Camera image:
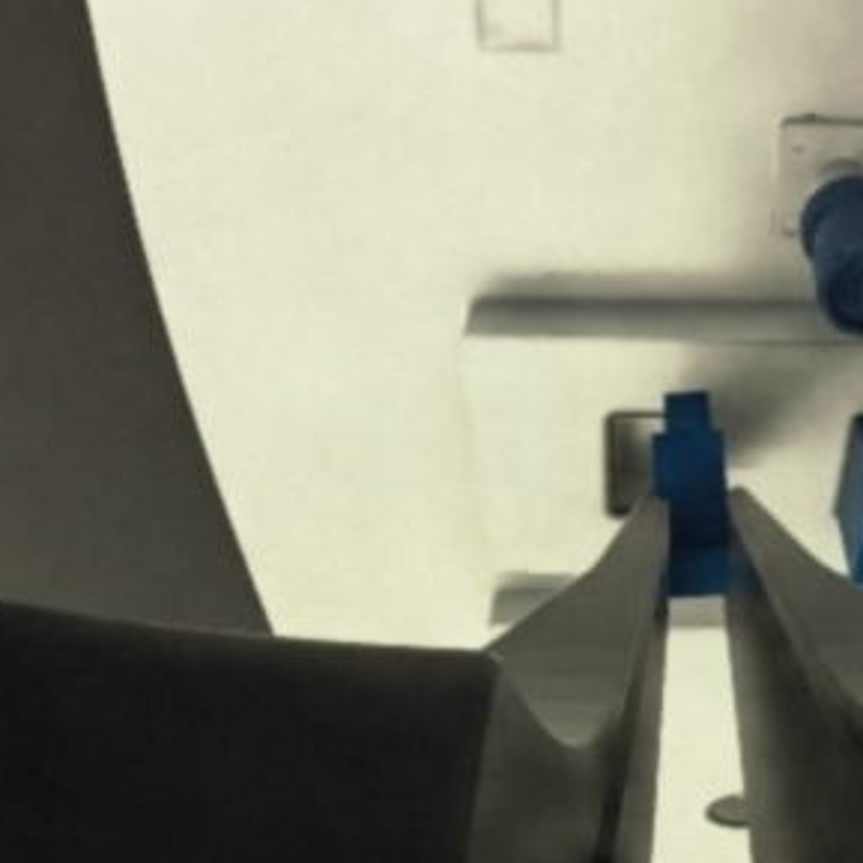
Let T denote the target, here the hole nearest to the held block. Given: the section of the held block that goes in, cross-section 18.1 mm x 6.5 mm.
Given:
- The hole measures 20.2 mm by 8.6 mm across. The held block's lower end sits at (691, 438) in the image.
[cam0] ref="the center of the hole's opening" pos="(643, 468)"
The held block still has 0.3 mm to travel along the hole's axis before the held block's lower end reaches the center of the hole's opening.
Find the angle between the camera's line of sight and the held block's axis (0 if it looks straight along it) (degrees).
42
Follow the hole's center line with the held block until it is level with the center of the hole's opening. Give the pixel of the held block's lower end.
(691, 436)
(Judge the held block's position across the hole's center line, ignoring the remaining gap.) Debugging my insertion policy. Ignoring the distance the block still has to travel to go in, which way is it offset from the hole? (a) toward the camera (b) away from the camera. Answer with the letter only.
a
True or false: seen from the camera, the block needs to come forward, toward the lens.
False
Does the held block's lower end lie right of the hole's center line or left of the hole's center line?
Right
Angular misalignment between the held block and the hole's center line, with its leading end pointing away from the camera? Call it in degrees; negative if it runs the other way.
1
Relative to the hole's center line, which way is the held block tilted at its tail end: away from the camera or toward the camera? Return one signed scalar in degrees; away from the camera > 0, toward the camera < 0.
-1
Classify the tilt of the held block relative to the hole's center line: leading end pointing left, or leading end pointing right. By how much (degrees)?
1° right
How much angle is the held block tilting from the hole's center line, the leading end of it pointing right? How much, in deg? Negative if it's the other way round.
1
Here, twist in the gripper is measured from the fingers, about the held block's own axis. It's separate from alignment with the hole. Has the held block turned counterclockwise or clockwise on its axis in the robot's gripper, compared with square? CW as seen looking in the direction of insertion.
Counterclockwise
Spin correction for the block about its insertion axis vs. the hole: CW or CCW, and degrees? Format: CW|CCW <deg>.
CW 8
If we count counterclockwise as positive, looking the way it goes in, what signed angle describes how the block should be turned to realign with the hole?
-8°
